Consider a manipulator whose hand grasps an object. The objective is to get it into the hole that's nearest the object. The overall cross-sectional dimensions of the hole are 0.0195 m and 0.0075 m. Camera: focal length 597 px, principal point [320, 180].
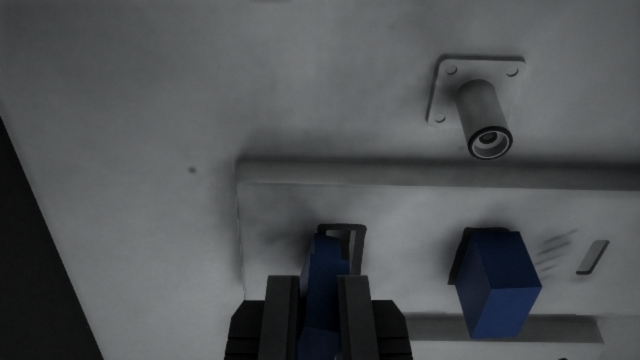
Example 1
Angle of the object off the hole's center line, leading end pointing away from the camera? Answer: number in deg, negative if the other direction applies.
13
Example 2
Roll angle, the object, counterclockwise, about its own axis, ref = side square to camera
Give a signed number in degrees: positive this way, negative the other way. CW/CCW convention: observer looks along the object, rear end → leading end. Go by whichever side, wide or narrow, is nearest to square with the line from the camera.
-16
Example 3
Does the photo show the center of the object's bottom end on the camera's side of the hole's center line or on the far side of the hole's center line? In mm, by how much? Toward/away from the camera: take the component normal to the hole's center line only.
0 mm
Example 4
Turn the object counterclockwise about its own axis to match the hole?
Yes
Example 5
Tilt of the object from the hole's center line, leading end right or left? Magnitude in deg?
Left, 1 deg
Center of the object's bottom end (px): [317, 264]
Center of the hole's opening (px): [339, 255]
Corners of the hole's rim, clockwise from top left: [326, 229], [357, 230], [351, 278], [322, 278]
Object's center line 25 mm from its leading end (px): [318, 340]
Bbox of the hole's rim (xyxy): [322, 229, 357, 278]
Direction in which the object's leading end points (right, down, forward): [-0.01, -0.52, 0.85]
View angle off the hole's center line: 52 deg
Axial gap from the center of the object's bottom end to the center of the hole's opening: 3 mm
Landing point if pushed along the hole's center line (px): [316, 254]
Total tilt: 13 deg
